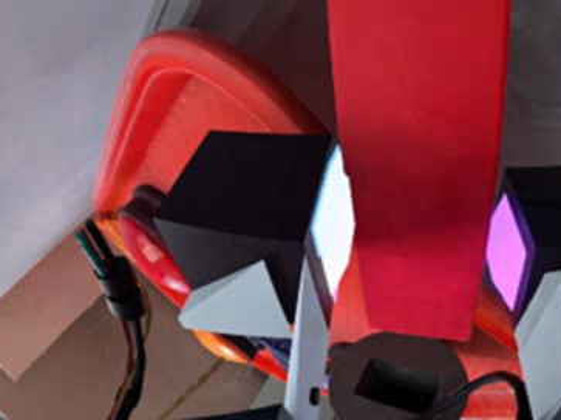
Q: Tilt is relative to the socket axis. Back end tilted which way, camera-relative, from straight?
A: Away from the camera.
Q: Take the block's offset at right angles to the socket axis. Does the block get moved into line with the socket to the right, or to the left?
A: left
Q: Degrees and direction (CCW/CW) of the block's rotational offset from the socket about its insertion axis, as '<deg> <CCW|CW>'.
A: 8 CCW
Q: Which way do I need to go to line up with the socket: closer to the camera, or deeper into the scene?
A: Closer to the camera.
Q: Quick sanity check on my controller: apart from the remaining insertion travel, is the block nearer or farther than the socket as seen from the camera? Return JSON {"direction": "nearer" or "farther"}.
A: {"direction": "farther"}
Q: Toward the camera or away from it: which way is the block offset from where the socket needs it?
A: Away
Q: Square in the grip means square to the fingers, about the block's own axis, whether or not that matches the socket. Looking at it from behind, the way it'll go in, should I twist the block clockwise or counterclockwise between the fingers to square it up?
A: counterclockwise
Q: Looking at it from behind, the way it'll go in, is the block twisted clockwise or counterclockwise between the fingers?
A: clockwise
